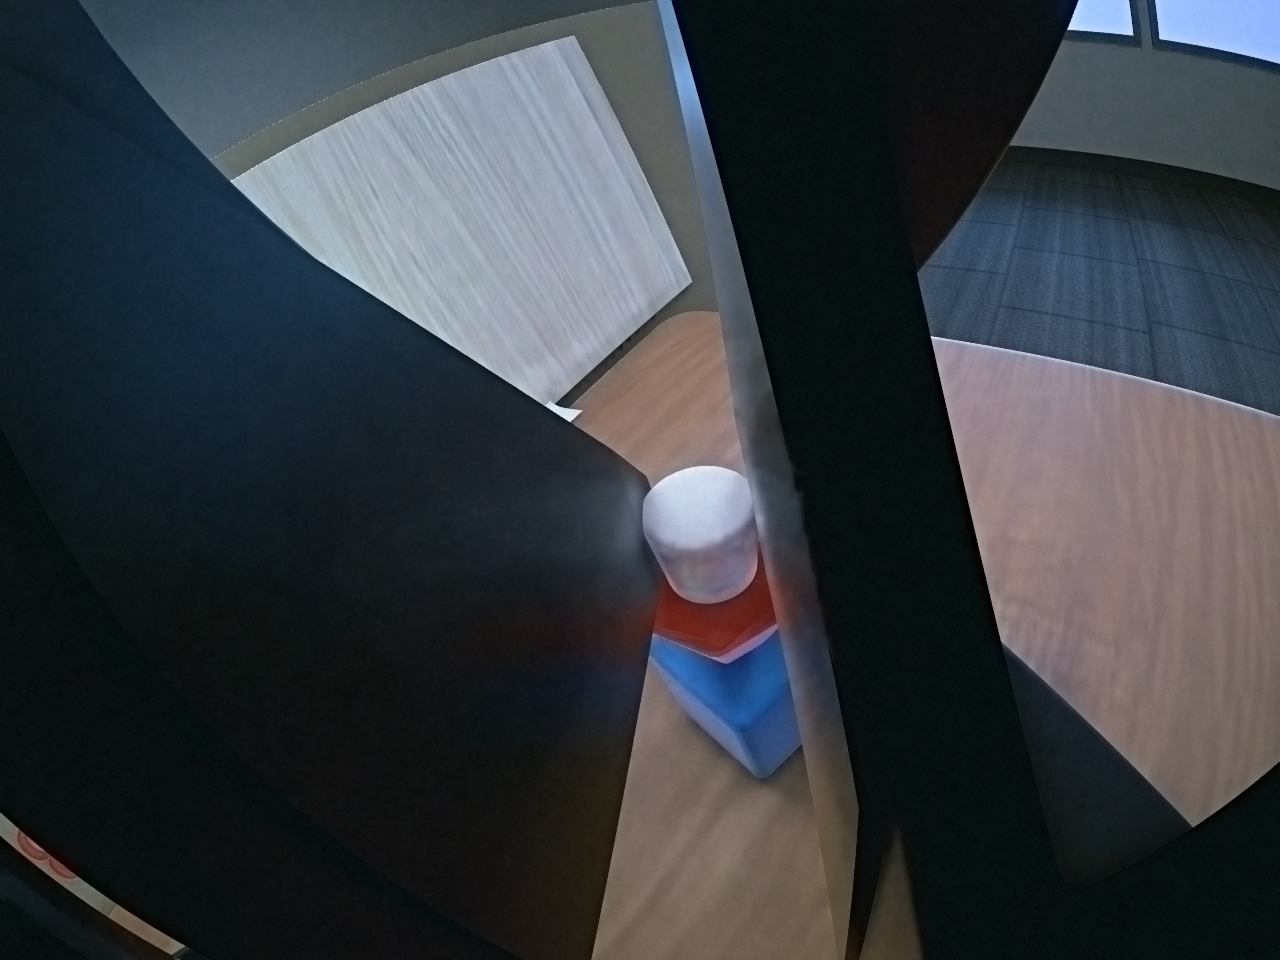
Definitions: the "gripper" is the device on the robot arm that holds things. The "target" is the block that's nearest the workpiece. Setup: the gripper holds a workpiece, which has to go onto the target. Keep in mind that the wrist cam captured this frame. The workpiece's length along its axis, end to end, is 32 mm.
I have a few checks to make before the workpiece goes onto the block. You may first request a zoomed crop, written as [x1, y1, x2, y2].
[520, 400, 980, 860]
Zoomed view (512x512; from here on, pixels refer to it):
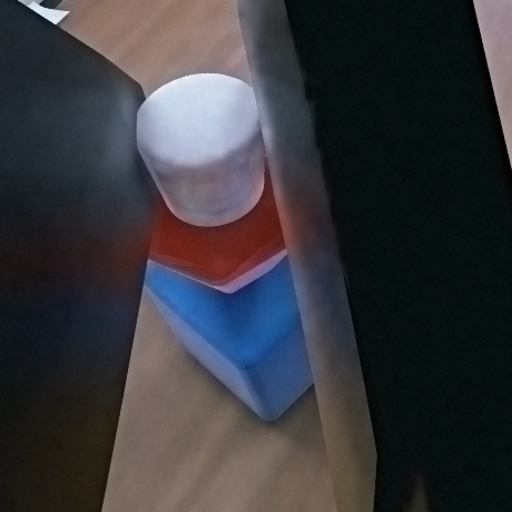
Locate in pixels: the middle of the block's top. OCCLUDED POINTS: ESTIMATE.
x=250, y=257
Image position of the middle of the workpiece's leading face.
x=229, y=253
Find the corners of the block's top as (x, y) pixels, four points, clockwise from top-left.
x=133, y=270, x=254, y=162, x=373, y=238, x=244, y=371
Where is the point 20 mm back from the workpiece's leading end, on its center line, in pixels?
x=211, y=175
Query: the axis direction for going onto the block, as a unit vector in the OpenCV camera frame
[0.31, 0.71, 0.63]
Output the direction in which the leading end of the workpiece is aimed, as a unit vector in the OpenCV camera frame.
[0.24, 0.73, 0.63]
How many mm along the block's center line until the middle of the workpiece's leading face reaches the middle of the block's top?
4.2 mm
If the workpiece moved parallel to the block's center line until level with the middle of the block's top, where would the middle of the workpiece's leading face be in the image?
x=234, y=266
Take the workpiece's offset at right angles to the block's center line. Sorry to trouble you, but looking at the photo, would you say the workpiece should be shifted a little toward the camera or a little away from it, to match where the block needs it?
away
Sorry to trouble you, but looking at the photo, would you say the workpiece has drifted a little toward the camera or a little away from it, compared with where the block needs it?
toward
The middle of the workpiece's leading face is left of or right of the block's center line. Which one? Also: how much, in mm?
3.1 mm left
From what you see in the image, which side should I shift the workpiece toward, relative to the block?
The right
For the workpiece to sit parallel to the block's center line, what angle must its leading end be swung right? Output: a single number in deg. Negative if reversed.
4
